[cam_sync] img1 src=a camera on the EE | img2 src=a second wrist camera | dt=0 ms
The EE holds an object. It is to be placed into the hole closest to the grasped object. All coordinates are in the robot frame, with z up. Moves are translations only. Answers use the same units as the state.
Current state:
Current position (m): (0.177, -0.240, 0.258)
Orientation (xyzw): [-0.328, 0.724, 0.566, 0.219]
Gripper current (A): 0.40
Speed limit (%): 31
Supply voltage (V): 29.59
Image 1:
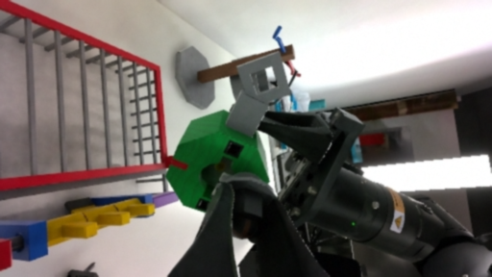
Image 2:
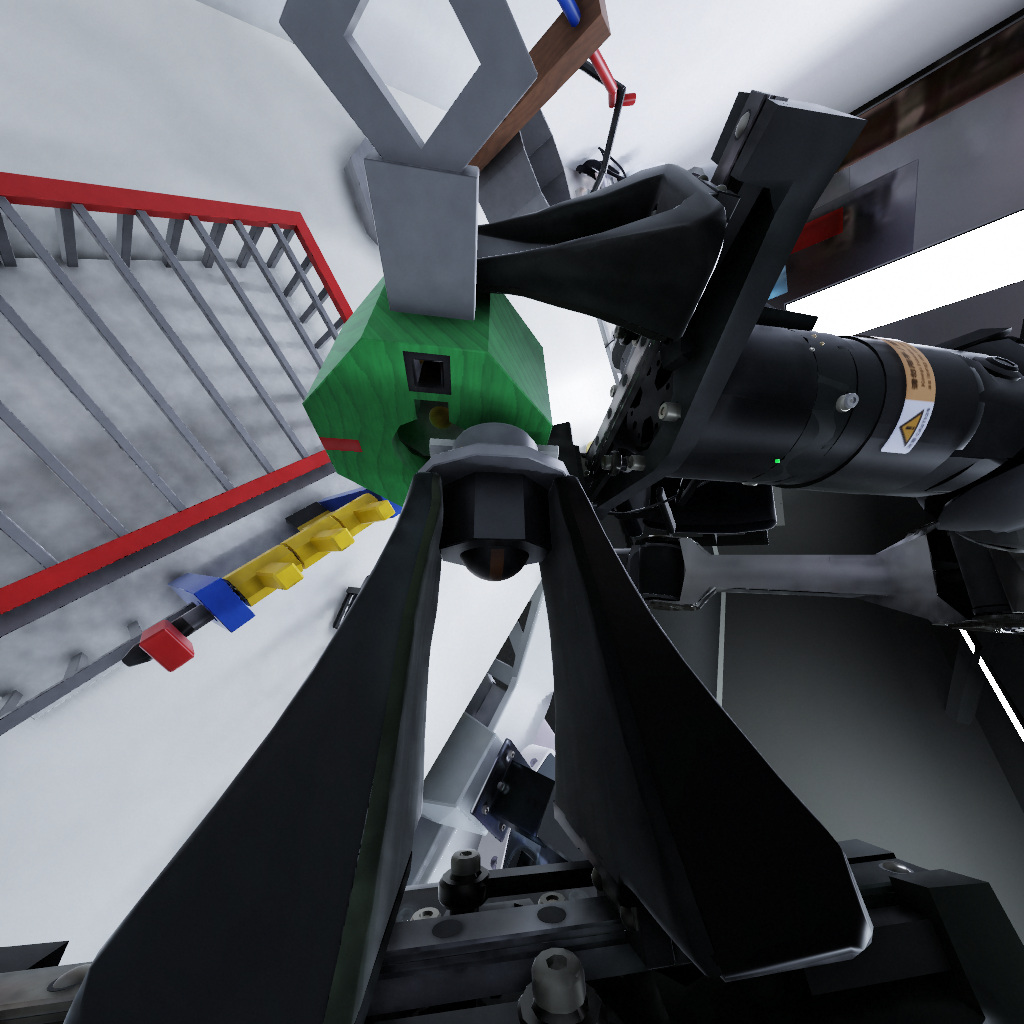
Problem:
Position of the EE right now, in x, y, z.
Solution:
(0.177, -0.240, 0.258)
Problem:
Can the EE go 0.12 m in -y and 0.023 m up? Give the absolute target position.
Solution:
(0.177, -0.360, 0.281)
